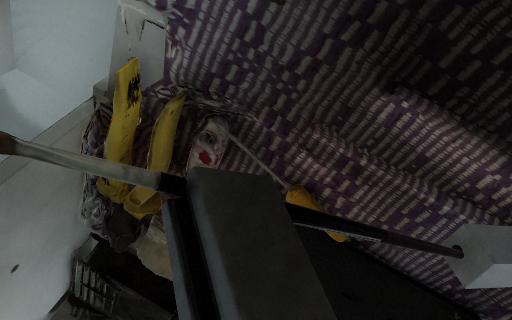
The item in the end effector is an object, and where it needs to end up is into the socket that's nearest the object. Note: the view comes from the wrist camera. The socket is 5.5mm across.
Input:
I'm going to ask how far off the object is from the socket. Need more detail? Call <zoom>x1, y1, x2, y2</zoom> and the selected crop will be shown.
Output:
<zoom>392, 180, 512, 300</zoom>
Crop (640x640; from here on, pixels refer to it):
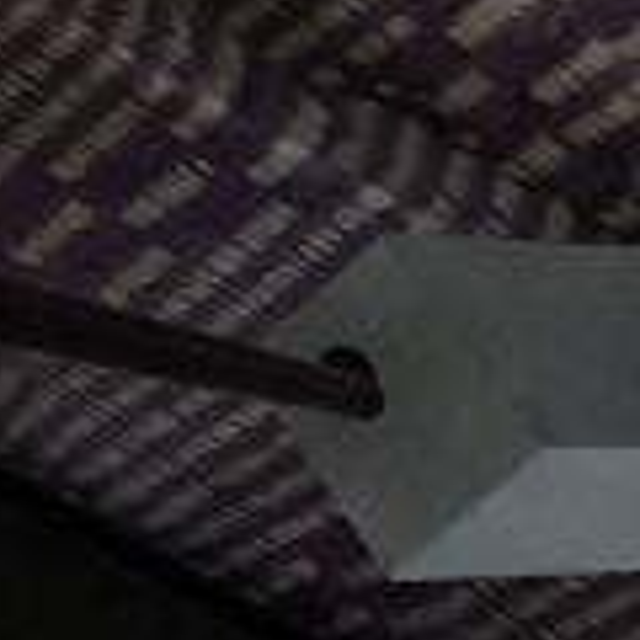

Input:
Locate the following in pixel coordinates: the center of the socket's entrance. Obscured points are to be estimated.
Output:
[345, 382]

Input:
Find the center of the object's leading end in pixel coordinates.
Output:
[372, 401]

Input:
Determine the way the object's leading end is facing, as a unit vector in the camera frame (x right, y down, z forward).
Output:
[0.81, 0.26, 0.52]

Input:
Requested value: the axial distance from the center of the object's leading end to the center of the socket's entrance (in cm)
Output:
0.44 cm

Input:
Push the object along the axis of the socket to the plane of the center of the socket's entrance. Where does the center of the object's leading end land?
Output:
[410, 402]

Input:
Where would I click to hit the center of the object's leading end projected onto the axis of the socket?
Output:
[308, 381]

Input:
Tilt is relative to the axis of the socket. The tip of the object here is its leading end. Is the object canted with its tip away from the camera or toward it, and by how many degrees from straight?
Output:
Tip away from the camera, 10.2°

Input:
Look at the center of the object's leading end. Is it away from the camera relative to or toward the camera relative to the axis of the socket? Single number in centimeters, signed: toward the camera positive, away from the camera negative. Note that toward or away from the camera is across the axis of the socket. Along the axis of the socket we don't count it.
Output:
0.58

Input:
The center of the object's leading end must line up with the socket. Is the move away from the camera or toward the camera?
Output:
away

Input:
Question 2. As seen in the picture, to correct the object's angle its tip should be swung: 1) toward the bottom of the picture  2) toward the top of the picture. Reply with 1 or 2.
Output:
2

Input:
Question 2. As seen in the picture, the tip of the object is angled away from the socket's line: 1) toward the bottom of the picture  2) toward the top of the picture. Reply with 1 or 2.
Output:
1
